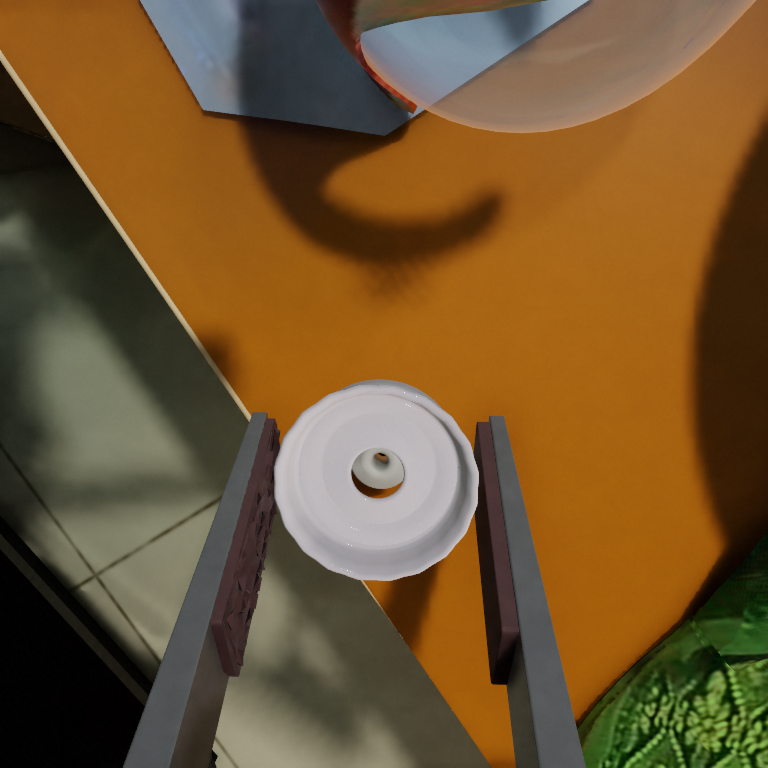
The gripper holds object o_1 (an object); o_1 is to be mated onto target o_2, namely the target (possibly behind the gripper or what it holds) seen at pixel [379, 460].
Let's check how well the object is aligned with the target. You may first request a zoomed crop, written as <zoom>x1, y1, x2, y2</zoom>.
<zoom>240, 320, 510, 590</zoom>
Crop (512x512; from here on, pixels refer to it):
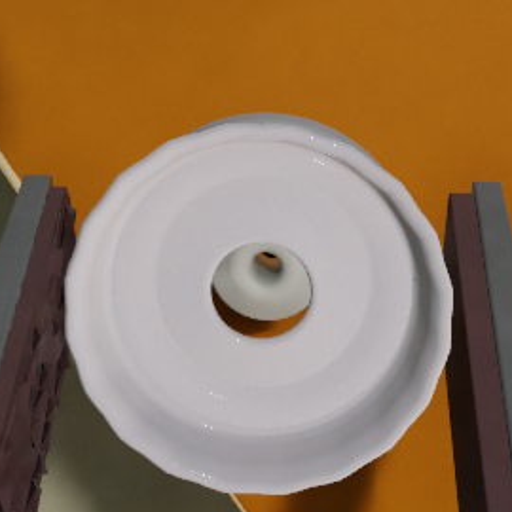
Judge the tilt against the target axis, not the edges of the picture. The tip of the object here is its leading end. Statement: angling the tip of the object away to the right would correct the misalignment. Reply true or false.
true
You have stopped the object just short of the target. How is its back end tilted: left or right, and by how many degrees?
Right, 3.5°
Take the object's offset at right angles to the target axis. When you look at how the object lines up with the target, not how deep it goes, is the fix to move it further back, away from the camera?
Yes
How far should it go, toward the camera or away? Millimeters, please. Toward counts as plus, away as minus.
-2.3 mm
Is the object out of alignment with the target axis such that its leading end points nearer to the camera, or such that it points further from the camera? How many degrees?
Further, 2.0°
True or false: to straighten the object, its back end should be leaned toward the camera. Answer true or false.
false
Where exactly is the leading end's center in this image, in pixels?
(265, 259)
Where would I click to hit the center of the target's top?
(264, 266)
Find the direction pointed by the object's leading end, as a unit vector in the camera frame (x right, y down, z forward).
[0.04, -0.18, 0.98]
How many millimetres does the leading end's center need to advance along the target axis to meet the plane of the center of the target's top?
3.3 mm
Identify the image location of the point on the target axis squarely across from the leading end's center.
(261, 274)
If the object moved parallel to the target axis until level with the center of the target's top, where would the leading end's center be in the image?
(268, 251)
